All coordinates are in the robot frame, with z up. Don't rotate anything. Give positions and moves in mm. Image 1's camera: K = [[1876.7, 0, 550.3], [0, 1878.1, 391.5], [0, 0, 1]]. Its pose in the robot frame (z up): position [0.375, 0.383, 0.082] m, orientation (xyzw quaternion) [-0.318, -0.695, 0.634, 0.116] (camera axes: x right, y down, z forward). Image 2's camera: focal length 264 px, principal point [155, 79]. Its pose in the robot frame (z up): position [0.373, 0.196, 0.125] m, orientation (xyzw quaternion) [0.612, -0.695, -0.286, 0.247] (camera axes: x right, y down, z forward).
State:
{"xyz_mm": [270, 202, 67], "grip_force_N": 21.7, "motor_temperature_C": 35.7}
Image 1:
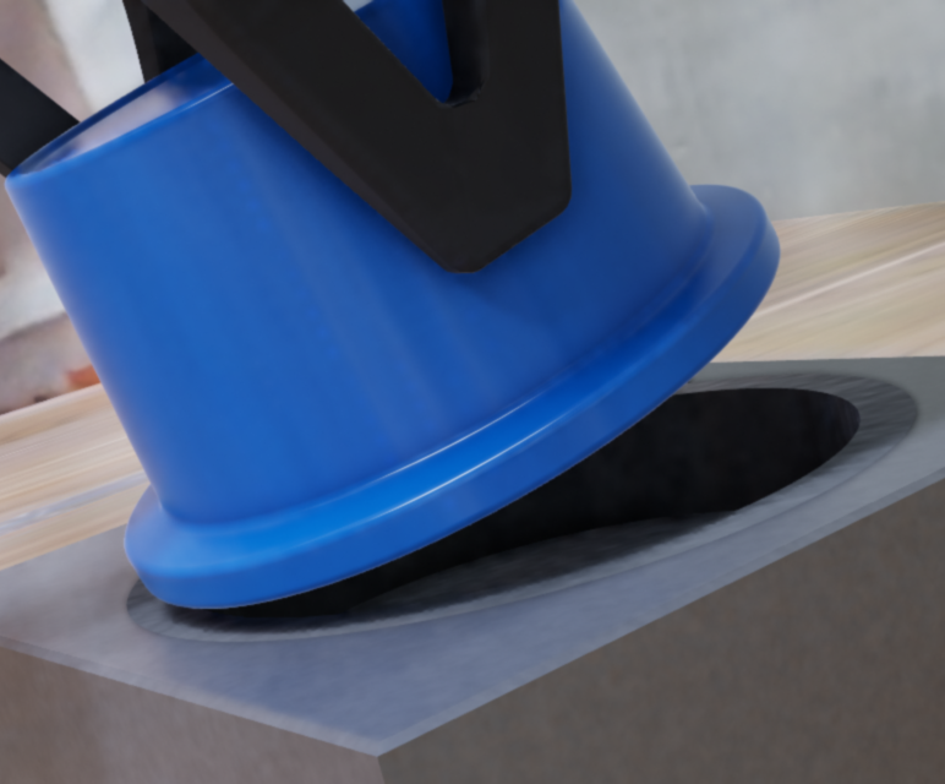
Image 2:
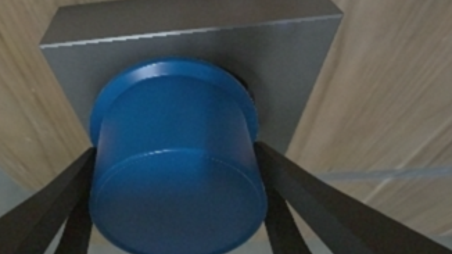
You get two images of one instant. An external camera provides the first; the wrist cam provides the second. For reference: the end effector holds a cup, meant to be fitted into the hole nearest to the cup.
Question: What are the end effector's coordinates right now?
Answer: [270, 202, 67]
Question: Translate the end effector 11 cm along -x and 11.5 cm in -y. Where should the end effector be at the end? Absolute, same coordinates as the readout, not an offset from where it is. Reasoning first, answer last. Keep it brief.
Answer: Now at [270, 202, 67]
Move by [-110, -115, 0]
x: 270 - 110 = 160
y: 202 - 115 = 87
z: 67 + 0 = 67
Final answer: [160, 87, 67]
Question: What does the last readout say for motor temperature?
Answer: 35.7 C
